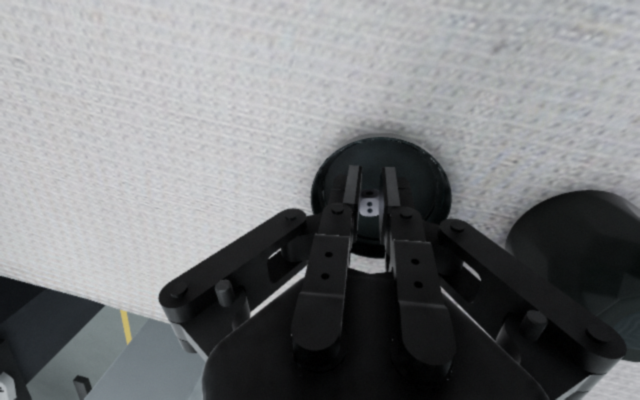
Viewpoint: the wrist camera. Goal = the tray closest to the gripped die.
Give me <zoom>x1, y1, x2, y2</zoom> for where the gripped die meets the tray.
<zoom>240, 60, 500, 320</zoom>
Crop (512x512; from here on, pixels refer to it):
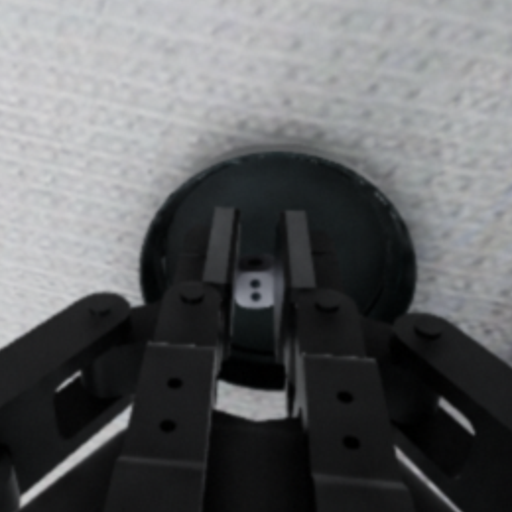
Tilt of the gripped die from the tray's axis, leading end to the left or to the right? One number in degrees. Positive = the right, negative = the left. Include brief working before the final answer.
Leading end at (256, 270)
10 mm back along its center line: (255, 287)
If it were straight, that would be at (255, 287)
The difference has a component of 0.5 px to the right
At about 3.68 px/mm, that's 0.5 / 3.68 = 0.1 mm
Its tail end leans asin(0.1 / 10) = 1° that way, so its leading end points to the left
=> -1
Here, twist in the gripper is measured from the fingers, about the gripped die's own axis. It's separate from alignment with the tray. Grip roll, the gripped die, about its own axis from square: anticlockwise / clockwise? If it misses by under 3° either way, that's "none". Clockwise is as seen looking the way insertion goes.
anticlockwise
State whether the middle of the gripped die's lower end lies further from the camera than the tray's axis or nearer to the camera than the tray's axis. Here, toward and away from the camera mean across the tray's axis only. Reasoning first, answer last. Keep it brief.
Leading end at (256, 270), tray at (272, 284)
Gap along the axis ≈ 3.6 mm
Pushed straight in, it lands at (256, 265)
Its miss has a component of 19.1 px nearer to the camera
Scale that way ≈ 2.97 px/mm
Offset = 19.1 / 2.97 = 6.4 mm
=> nearer
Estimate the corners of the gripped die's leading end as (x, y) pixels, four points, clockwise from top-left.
(235, 253), (275, 252), (276, 287), (237, 288)
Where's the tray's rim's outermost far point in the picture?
(267, 389)
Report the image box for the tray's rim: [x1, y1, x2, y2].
[143, 157, 411, 389]
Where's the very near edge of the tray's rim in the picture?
(277, 156)
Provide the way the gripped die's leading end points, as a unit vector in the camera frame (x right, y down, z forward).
[0.15, -0.48, 0.86]
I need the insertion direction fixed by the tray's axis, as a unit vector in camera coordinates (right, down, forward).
[0.17, -0.48, 0.86]
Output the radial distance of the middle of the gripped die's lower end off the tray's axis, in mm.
8.0
